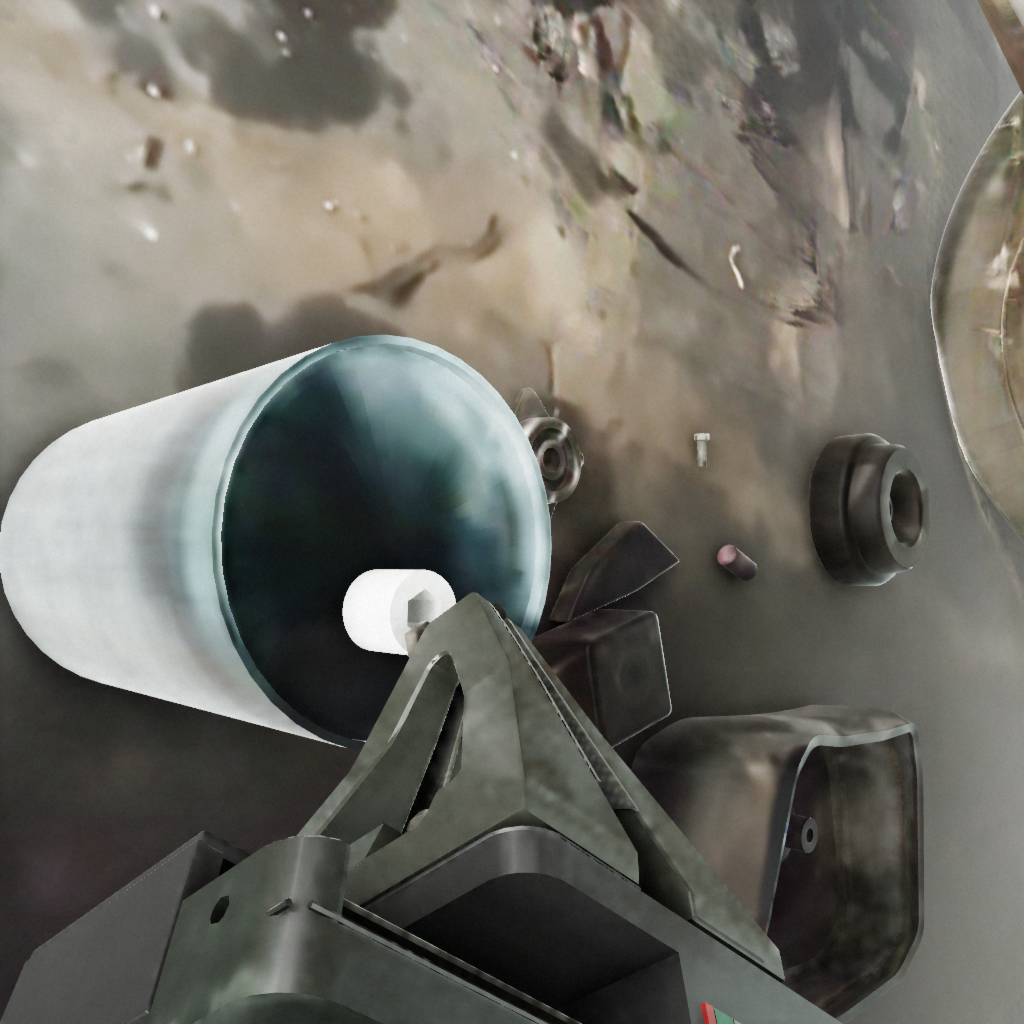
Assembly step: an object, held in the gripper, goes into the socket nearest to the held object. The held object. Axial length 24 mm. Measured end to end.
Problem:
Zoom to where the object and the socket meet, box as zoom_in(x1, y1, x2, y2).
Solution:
zoom_in(340, 560, 520, 740)
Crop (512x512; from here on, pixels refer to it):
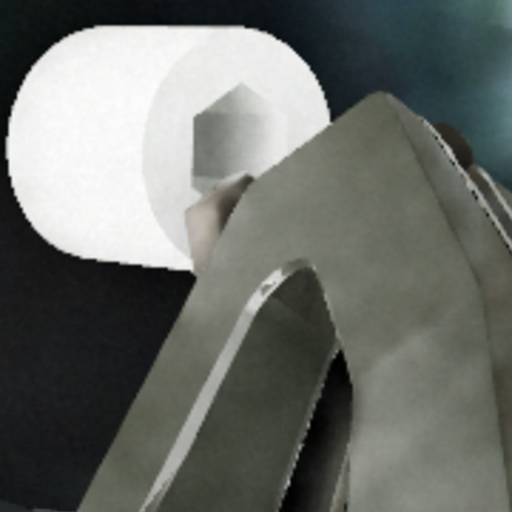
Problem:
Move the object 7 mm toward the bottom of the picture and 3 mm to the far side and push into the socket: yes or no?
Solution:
No. That move goes the wrong way. Swing the object's rear end 17.9 degrees toward the bottom of the picture, pivoting on its leading end. Shift the object 7 mm toward the top of the picture and 3 mm to the far side. Then slide it straight in.
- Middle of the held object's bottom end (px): x=225, y=243
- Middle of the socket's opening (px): x=240, y=151
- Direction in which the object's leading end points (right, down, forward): [-0.69, 0.34, 0.64]
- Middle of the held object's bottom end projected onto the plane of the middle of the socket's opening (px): x=199, y=240
